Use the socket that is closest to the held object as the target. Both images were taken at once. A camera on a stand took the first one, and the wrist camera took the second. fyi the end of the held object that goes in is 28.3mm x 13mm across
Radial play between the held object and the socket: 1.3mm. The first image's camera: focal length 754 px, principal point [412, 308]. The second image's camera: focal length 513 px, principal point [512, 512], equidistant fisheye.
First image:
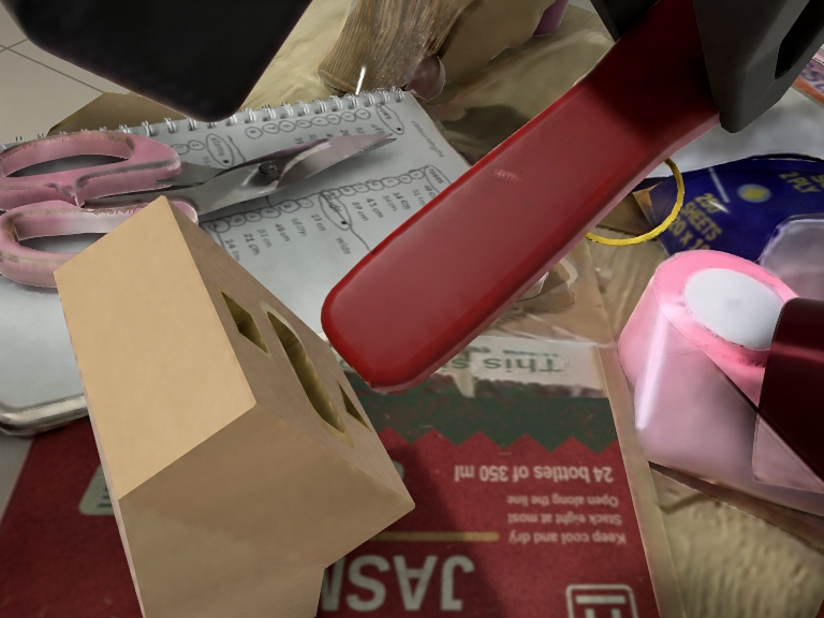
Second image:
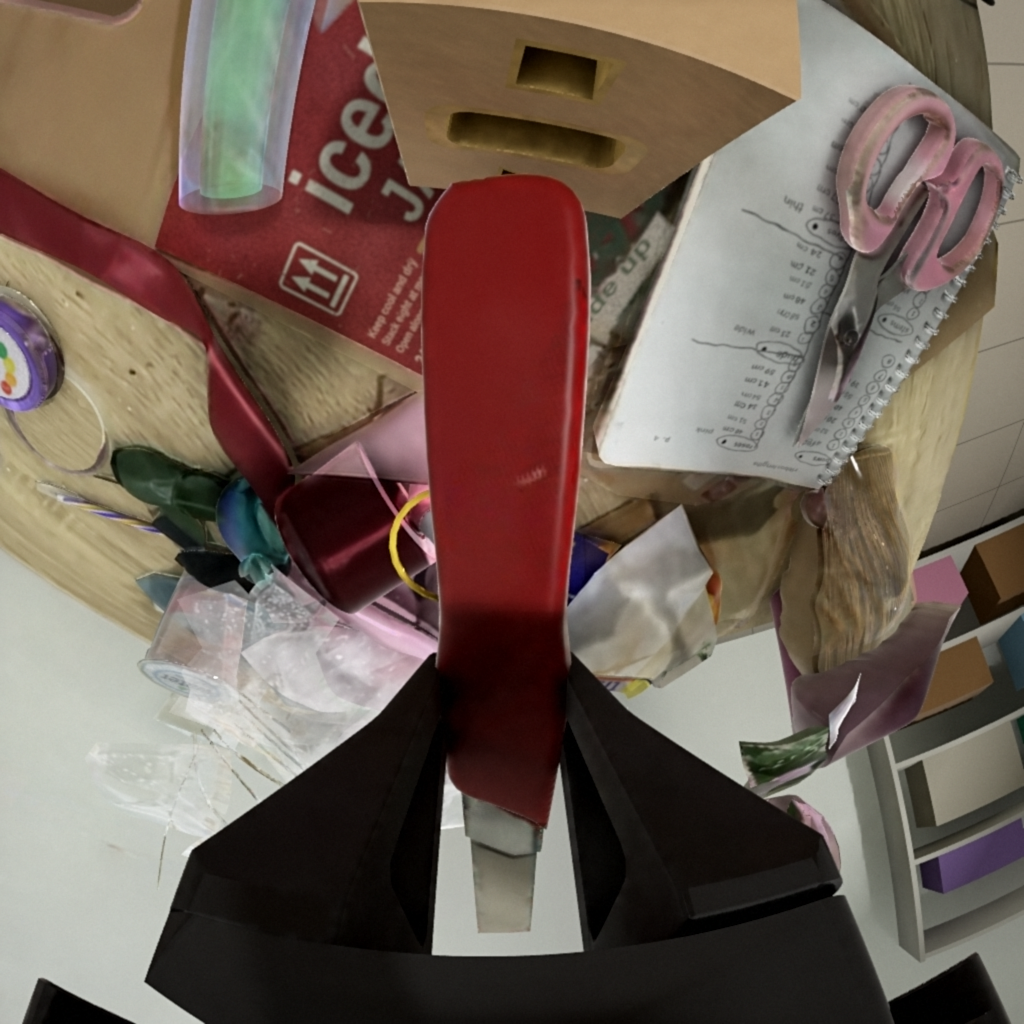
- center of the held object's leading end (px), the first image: [346, 362]
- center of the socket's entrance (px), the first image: [305, 371]
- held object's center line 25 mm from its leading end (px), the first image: [434, 285]
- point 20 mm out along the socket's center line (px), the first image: [381, 318]
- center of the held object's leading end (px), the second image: [507, 181]
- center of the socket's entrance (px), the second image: [534, 140]
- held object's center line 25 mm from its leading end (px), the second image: [506, 317]
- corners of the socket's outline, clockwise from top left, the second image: [445, 109], [632, 143], [606, 171], [446, 144]
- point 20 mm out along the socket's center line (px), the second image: [518, 242]
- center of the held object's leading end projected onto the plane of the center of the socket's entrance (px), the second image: [514, 139]
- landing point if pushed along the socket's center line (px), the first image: [313, 384]
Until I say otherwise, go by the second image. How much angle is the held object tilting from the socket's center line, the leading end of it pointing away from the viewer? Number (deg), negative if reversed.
1
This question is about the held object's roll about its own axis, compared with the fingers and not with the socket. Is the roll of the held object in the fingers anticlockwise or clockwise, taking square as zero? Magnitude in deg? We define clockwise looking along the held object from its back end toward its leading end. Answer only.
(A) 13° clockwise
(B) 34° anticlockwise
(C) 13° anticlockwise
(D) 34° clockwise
C
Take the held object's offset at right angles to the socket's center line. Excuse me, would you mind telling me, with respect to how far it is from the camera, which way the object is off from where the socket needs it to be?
Too far from the camera
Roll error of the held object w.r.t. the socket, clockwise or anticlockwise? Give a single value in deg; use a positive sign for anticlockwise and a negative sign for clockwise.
17
